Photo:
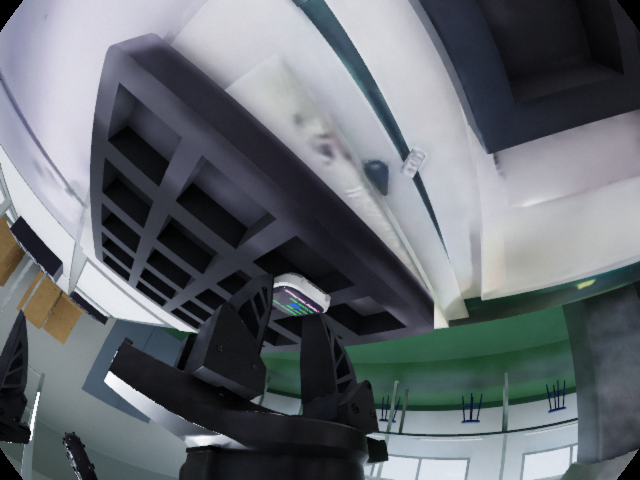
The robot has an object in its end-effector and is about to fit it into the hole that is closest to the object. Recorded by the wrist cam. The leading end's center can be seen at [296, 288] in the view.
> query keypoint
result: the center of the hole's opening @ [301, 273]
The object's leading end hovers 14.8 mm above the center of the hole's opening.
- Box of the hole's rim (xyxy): [251, 235, 356, 300]
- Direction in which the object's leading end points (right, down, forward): [0.31, -0.75, 0.58]
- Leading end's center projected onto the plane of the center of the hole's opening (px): [302, 270]
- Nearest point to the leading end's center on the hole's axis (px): [295, 290]
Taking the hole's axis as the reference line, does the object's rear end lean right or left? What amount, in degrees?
Left, 2°
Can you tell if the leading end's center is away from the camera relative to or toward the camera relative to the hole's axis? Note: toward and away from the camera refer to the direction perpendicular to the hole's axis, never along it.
Toward
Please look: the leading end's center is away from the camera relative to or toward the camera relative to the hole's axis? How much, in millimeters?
Toward, 3.5 mm
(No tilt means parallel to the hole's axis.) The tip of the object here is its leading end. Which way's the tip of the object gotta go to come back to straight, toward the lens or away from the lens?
Away
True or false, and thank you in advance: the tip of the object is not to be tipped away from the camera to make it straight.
False
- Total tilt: 6°
